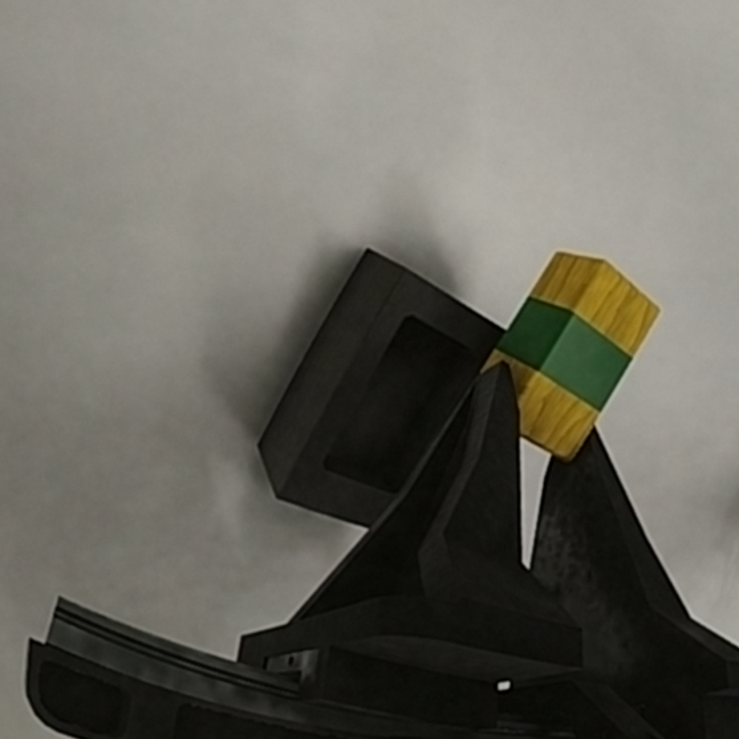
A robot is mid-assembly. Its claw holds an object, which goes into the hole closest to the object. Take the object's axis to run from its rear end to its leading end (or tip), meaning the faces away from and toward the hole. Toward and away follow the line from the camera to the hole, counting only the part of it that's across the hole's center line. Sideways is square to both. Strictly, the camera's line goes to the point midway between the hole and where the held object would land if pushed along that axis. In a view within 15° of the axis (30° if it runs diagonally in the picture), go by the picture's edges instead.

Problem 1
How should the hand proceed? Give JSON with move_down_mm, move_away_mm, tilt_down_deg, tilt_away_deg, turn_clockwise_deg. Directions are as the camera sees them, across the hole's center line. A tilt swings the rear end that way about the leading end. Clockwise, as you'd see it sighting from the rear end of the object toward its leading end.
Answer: {"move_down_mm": 36.4, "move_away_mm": -16.4, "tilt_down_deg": 1, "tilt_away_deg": 6, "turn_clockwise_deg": -3}
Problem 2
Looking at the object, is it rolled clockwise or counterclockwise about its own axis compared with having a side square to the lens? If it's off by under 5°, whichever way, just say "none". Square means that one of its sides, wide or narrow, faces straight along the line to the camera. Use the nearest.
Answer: Clockwise
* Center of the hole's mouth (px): [401, 410]
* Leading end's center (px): [541, 344]
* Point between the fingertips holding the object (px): [532, 394]
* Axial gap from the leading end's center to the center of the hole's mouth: 11 mm
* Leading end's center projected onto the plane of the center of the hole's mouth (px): [519, 332]
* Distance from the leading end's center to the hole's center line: 40 mm
